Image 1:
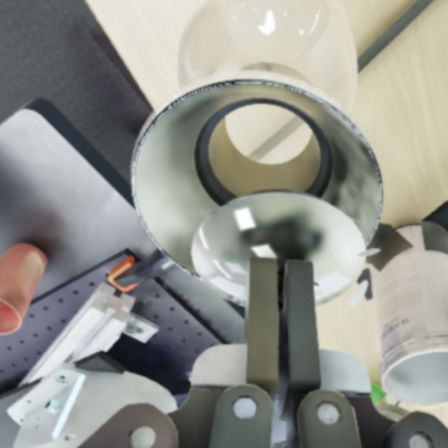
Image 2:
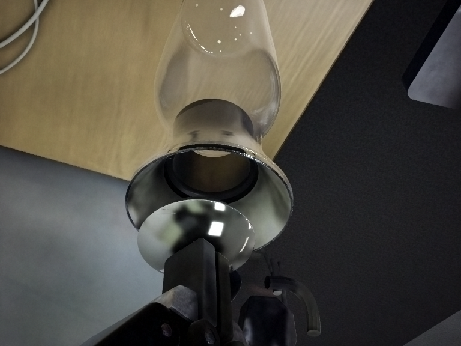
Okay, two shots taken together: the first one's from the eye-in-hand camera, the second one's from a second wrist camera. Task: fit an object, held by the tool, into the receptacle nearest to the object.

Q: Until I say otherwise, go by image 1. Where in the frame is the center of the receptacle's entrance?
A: (256, 206)
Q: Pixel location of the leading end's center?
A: (279, 243)
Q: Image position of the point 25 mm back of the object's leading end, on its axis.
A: (278, 310)
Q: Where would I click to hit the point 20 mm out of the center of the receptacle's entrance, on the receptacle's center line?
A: (252, 245)
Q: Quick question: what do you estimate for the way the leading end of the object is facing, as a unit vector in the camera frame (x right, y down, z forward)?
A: [-0.01, -0.79, 0.62]
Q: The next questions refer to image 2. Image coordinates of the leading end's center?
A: (197, 231)
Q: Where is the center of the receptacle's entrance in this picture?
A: (210, 211)
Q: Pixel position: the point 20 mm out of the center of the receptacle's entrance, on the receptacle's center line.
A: (208, 244)
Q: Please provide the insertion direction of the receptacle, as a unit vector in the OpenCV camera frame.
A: [0.01, -0.68, 0.73]
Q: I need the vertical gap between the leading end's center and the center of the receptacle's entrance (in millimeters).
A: 17.7 mm
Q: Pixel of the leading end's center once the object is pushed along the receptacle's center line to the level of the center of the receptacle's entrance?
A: (199, 202)
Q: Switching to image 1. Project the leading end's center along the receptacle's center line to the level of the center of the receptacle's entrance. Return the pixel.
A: (280, 210)
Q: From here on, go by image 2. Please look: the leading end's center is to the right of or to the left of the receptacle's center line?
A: left
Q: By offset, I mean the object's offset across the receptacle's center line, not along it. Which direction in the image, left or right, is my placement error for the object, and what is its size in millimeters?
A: Left, 5.4 mm
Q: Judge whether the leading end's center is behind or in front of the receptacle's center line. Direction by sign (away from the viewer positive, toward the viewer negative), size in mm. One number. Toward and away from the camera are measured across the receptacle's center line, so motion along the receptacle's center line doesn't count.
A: -6.0
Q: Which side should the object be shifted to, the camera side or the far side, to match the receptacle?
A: The far side, 6.0 mm.
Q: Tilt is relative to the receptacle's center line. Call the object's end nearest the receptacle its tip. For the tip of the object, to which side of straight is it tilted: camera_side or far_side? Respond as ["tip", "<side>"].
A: ["tip", "far_side"]
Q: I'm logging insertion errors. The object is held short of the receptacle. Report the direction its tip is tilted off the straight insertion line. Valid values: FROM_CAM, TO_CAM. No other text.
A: FROM_CAM
